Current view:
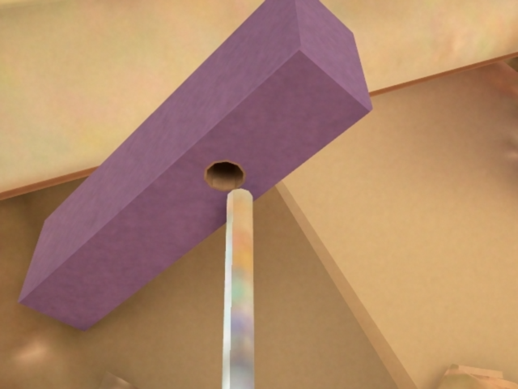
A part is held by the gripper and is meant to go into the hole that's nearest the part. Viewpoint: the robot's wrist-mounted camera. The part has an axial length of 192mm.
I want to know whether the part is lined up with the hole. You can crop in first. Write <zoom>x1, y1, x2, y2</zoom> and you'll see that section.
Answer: <zoom>170, 120, 340, 290</zoom>
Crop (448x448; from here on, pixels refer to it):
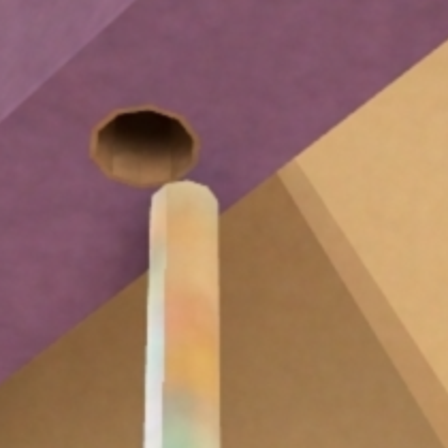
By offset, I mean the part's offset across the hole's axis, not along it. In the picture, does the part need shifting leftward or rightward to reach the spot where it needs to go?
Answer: It needs shifting leftward.
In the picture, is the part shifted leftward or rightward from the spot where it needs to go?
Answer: It's shifted rightward.
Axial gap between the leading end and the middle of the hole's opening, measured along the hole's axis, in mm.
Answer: 1.9 mm
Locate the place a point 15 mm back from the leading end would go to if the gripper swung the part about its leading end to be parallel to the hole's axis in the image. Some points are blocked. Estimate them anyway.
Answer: (183, 309)
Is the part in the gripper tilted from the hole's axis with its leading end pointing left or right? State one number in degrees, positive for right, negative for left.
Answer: 0
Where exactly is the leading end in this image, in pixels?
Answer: (184, 194)
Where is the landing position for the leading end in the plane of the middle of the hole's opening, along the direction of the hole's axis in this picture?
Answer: (184, 181)
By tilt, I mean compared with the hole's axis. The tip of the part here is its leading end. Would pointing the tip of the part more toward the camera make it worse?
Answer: No
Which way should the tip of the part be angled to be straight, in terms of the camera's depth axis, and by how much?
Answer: Toward the camera, 2°
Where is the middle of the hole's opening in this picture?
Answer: (144, 147)
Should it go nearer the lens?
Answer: Yes
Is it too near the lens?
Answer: No
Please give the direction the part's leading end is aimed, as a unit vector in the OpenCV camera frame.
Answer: [-0.02, -0.67, 0.74]
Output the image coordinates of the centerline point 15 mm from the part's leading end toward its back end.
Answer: (183, 306)
